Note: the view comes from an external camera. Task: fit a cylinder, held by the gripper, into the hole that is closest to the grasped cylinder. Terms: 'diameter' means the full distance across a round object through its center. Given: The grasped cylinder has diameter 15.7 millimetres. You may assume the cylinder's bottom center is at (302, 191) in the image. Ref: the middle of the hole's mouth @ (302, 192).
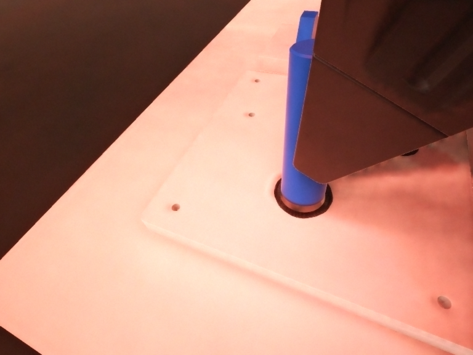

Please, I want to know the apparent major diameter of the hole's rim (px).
46 px
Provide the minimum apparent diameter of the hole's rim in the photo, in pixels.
36 px
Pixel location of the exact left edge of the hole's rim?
(279, 188)
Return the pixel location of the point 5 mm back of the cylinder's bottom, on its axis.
(303, 181)
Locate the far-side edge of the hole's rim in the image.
(305, 175)
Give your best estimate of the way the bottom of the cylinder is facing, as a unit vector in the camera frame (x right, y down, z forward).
[0.07, 0.75, 0.66]
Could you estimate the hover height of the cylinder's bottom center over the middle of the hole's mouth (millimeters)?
4 mm
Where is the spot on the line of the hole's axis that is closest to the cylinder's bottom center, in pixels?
(303, 187)
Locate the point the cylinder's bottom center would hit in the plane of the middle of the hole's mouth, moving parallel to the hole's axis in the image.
(301, 197)
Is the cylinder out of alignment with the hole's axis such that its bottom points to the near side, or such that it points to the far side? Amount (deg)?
near side, 10°
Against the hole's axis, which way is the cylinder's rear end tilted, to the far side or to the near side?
far side
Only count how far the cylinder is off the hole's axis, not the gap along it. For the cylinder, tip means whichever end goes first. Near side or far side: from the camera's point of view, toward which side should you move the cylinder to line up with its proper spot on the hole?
Far side
